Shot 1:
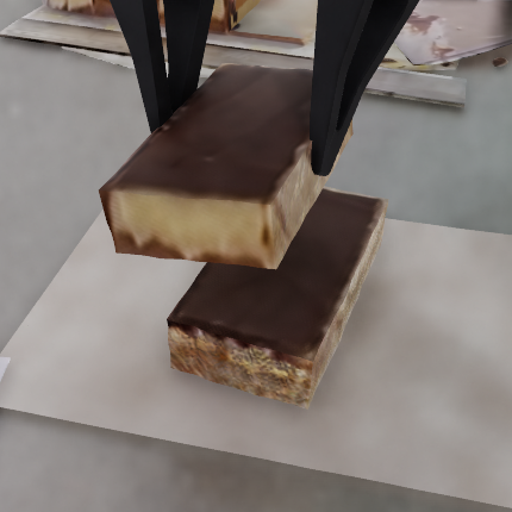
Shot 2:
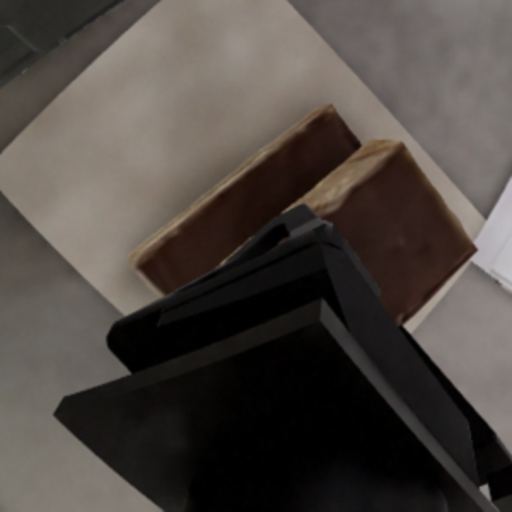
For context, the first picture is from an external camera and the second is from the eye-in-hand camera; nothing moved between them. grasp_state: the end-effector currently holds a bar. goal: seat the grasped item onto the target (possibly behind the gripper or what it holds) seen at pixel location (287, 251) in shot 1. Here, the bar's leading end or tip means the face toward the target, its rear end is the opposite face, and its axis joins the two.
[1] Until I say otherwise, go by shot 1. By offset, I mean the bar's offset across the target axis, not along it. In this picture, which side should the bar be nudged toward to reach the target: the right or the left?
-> It should be nudged toward the right.

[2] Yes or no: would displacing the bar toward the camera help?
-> Yes

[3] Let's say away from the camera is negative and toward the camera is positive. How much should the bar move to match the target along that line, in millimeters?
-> +1.3 mm

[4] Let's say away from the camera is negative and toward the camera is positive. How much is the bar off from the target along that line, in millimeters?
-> -1.3 mm

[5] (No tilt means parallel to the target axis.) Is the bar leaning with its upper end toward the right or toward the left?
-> Its upper end is leaning toward the left.

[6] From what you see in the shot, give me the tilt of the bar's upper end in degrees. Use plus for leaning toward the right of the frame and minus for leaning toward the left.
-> -6.9°
